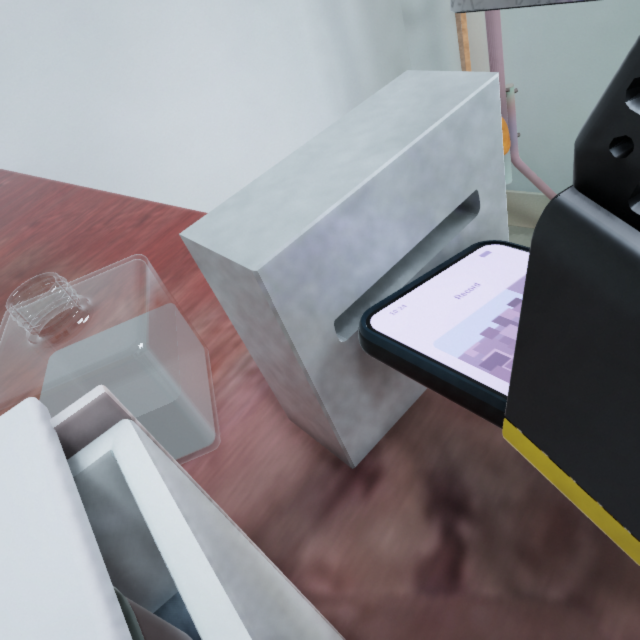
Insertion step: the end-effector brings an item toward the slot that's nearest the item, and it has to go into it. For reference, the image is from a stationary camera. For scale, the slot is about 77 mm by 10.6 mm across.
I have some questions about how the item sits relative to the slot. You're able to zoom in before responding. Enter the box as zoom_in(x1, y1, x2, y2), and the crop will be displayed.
zoom_in(220, 110, 570, 460)
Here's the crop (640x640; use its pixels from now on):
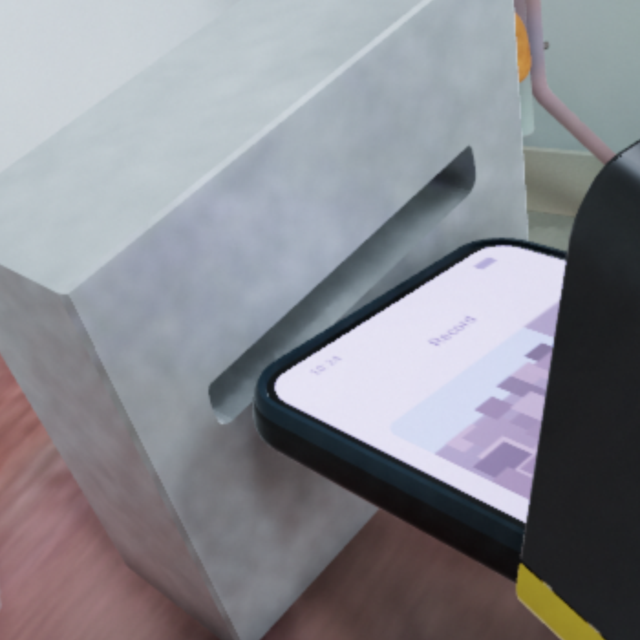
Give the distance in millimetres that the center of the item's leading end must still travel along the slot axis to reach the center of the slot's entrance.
2 mm
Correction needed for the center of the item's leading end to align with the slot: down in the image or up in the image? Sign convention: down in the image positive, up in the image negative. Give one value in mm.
-6
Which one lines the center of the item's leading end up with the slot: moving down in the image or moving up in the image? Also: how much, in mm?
6 mm up
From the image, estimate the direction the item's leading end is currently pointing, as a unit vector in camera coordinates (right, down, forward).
[-0.66, -0.36, 0.67]
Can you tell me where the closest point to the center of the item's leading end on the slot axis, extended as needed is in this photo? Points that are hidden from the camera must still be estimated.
(362, 280)
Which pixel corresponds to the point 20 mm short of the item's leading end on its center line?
(459, 353)
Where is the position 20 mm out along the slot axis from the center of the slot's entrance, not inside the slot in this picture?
(446, 309)
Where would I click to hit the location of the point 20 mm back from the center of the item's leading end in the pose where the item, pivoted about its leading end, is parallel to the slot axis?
(459, 352)
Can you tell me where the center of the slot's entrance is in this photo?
(354, 277)
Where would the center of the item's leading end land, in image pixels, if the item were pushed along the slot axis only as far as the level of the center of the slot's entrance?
(362, 315)
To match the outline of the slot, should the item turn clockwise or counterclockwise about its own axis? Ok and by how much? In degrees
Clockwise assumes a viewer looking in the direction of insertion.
14 deg counterclockwise
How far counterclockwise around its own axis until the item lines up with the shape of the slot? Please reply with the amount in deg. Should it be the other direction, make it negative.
14
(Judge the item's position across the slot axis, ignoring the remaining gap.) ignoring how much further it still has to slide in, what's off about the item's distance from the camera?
it's too far
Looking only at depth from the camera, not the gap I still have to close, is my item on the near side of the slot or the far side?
It's on the far side.
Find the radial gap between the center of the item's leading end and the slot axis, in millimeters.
9
